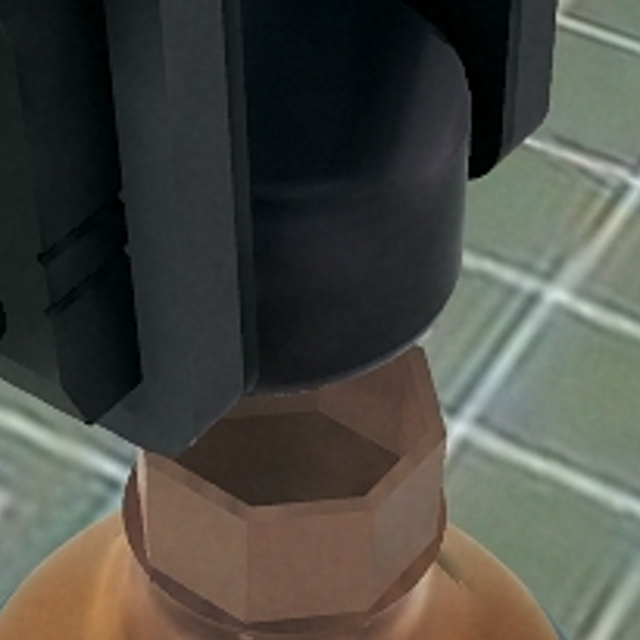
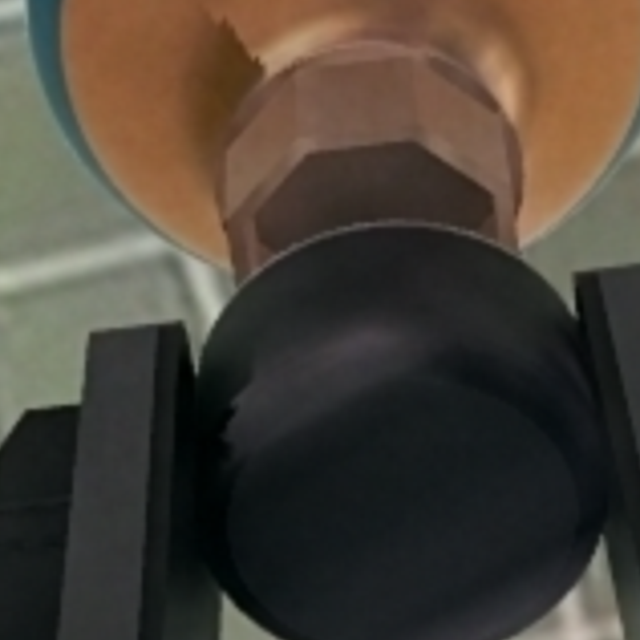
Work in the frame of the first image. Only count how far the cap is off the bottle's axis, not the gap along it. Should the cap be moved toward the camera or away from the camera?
toward the camera
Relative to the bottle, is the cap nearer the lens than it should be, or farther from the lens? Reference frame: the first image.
Farther
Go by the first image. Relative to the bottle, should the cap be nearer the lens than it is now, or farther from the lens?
Nearer
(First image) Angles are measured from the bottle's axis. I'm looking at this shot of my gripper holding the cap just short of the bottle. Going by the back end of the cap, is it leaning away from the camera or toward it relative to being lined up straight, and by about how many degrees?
Away from the camera, 2.9°
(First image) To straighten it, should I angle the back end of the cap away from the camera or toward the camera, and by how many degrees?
Toward the camera, 2.9 degrees
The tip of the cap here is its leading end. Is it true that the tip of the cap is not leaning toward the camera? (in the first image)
No
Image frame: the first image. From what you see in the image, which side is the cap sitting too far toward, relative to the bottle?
The left
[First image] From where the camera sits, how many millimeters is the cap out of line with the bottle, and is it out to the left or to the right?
2.7 mm, to the left
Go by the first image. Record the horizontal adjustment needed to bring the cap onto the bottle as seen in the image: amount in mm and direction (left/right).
2.7 mm right
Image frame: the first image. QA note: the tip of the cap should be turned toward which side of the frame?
Left
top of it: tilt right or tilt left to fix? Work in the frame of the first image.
right
